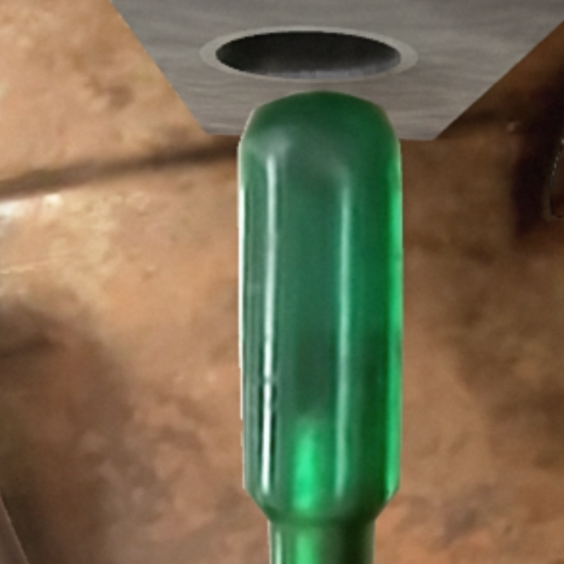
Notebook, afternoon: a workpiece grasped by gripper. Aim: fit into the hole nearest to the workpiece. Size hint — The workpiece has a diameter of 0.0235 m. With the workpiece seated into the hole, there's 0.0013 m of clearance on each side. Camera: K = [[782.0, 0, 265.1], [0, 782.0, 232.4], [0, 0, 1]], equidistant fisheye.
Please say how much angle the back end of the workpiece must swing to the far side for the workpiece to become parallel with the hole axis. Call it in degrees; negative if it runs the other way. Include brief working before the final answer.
If it were straight, the workpiece would be seen about 78° from end-on
It's seen about 76° from end-on
Its back end leans 78 - 76 = 2° to the near side, so its leading end points to the far side
=> 2

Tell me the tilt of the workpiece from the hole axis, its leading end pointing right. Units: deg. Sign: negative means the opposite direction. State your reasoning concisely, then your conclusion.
Leading end at [318, 94]
50 mm back along its center line: [320, 437]
If it were straight, that would be at [310, 435]
The difference has a component of 10.2 px right
At about 6.87 px/mm, that's 10.2 / 6.87 = 1.5 mm
Its back end leans asin(1.5 / 50) = 2° that way, so its leading end points left
=> -2

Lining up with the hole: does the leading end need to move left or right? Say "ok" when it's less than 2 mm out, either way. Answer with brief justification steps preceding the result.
Leading end at [318, 94], hole at [308, 58]
Gap along the axis ≈ 4.0 mm
Pushed straight in, it lands at [319, 68]
Its miss has a component of 10.4 px right
Scale that way ≈ 6.93 px/mm
Offset = 10.4 / 6.93 = 1.5 mm
=> ok

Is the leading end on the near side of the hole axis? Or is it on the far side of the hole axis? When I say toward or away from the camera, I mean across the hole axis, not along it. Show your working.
Leading end at [318, 94], hole at [308, 58]
Gap along the axis ≈ 4.0 mm
Pushed straight in, it lands at [319, 68]
Its miss has a component of 9.9 px to the far side
Scale that way ≈ 1.72 px/mm
Offset = 9.9 / 1.72 = 5.8 mm
=> far side

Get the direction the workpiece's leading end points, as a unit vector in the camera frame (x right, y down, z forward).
[0.00, -1.00, 0.06]
